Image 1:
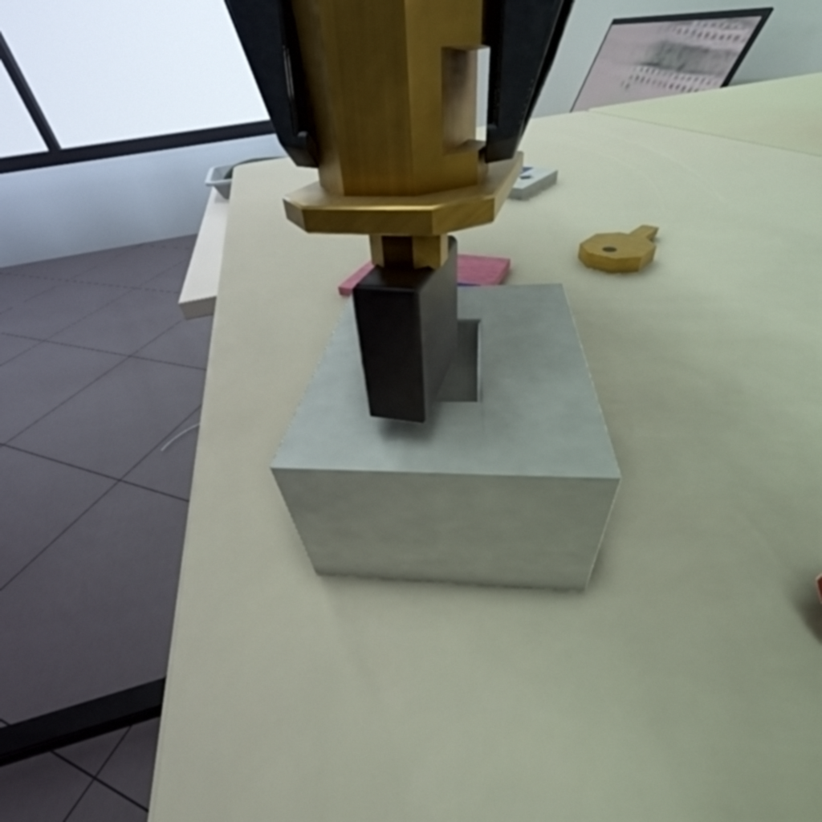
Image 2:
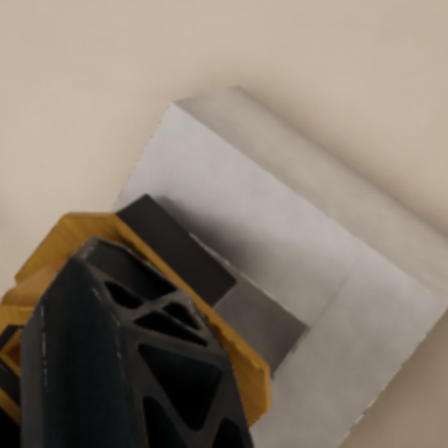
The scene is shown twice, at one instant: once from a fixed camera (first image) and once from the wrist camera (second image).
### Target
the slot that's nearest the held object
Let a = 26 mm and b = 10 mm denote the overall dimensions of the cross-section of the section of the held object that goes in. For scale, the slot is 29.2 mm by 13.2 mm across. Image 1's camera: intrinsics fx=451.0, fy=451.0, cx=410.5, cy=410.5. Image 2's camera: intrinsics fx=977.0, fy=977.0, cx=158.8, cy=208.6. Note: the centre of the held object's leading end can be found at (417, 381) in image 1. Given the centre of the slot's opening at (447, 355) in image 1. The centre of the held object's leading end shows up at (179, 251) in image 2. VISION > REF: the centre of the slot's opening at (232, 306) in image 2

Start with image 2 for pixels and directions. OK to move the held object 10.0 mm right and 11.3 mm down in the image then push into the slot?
No. Swing the held object's rear end 3 deg left and 3 deg up in the image, pivoting on its leading end. Roll it 10 deg counterclockwise, as seen from its rear end. Then make that move, and slide it straight in.
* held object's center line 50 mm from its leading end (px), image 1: (396, 28)
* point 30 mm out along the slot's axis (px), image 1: (440, 207)
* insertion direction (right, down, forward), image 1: [0.09, 0.76, 0.65]
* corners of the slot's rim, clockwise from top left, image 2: (190, 235), (309, 327), (273, 378), (159, 287)
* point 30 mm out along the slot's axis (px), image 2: (164, 357)
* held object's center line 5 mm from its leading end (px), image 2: (169, 259)
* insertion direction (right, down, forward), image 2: [0.46, -0.21, 0.86]
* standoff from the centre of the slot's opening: 3.9 mm
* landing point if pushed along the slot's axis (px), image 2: (187, 246)
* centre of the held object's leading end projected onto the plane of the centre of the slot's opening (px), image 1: (418, 398)
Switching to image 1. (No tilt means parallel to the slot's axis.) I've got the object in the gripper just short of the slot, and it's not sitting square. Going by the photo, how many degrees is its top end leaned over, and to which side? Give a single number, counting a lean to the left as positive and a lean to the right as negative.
-2°
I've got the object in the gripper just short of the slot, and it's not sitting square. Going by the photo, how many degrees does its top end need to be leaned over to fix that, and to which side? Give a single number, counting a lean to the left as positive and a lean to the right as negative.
2°
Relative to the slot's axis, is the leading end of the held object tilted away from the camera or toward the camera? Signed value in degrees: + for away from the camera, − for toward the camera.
-4
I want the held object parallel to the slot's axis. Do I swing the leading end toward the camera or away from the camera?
away
